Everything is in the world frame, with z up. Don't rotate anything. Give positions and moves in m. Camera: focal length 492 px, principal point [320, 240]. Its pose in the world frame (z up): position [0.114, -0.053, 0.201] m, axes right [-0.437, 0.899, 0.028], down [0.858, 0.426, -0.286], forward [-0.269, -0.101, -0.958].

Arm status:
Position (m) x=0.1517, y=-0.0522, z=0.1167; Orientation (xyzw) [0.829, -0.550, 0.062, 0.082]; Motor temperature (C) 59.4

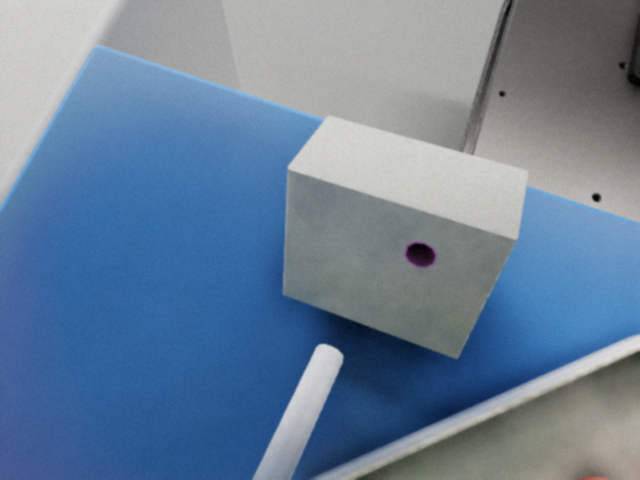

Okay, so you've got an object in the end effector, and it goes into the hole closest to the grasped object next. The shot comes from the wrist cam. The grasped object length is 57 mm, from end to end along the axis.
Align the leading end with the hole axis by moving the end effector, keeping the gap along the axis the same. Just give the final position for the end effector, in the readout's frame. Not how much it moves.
x=0.1543, y=-0.0414, z=0.1117
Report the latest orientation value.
[0.829, -0.550, 0.062, 0.082]
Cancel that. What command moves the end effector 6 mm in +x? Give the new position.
x=0.1577, y=-0.0522, z=0.1167
